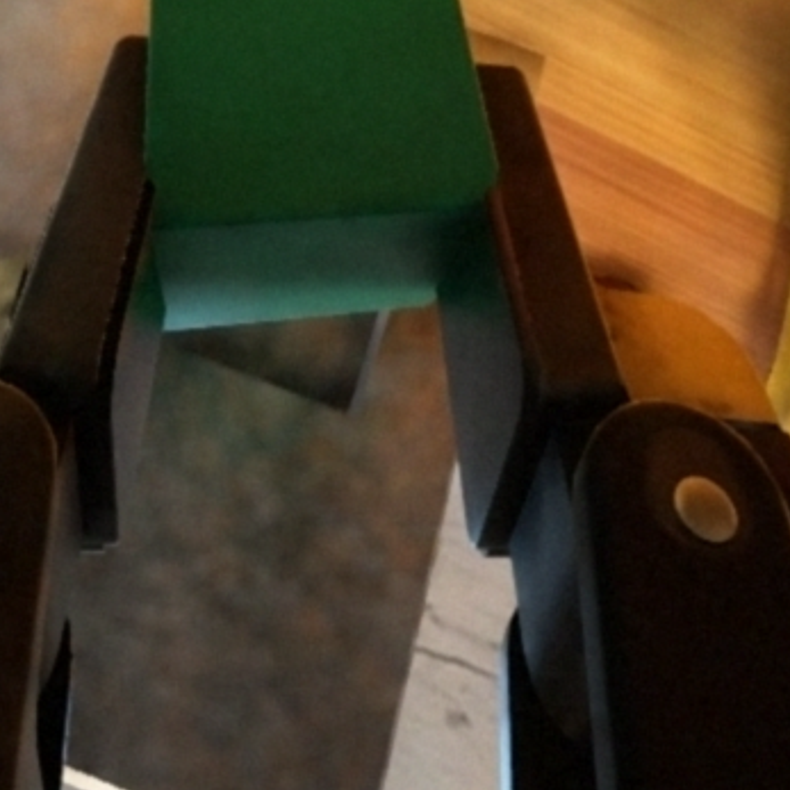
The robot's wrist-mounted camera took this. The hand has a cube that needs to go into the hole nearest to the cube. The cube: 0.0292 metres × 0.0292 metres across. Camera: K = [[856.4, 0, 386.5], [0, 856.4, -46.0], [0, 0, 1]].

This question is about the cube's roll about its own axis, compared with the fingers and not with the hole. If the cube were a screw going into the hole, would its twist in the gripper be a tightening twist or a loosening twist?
It would be a loosening twist of 8 degrees.

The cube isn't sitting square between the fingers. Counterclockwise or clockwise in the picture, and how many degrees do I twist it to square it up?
Clockwise, 8°

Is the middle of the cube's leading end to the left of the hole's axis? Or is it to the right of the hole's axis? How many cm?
Left, 0.06 cm

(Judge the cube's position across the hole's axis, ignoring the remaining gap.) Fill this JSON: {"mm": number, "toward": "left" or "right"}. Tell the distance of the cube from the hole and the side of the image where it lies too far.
{"mm": 0.6, "toward": "left"}

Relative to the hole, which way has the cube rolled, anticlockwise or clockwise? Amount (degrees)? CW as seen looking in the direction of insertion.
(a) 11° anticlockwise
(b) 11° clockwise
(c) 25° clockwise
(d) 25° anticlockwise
d

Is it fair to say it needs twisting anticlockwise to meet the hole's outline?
No

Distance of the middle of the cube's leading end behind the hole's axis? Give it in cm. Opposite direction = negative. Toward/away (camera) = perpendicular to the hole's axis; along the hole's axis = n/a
0.24
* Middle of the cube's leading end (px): [288, 187]
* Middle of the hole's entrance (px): [282, 244]
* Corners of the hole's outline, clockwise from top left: [219, 101], [429, 178], [358, 418], [108, 321]
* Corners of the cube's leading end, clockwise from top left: [159, 79], [393, 72], [431, 306], [153, 333]
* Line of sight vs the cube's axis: 23°
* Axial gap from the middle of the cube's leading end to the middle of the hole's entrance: 1.23 cm
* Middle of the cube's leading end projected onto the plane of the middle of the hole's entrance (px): [280, 224]
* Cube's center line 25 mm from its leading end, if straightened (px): [308, 81]
